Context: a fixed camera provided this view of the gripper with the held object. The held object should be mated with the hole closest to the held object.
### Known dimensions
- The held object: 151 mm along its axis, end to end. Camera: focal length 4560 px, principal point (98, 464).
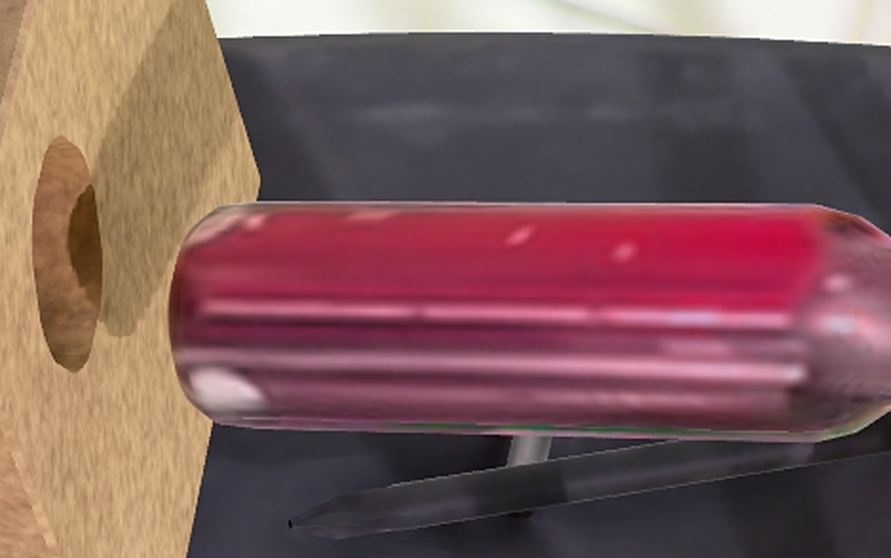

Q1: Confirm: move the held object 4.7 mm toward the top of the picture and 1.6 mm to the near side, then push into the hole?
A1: No. Tilt the held object's rear end 2.6° toward the top of the picture and 5.4° to the far side, pivoting on its leading end. Then make that move, and push it straight in.
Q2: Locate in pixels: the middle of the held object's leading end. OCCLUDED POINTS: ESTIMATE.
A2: (182, 314)
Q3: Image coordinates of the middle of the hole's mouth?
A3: (67, 254)
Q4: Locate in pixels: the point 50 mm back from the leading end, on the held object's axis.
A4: (849, 324)
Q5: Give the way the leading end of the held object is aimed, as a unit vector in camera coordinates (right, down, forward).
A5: [-0.93, -0.03, 0.37]
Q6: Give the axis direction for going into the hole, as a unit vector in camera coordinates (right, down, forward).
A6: [-0.96, 0.02, 0.29]
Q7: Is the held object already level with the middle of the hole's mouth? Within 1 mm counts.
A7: no
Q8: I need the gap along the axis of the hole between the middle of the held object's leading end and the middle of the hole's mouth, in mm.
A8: 8.2 mm
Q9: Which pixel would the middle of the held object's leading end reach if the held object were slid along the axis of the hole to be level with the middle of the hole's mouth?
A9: (76, 317)
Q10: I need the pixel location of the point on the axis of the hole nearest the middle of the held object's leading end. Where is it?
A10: (174, 250)
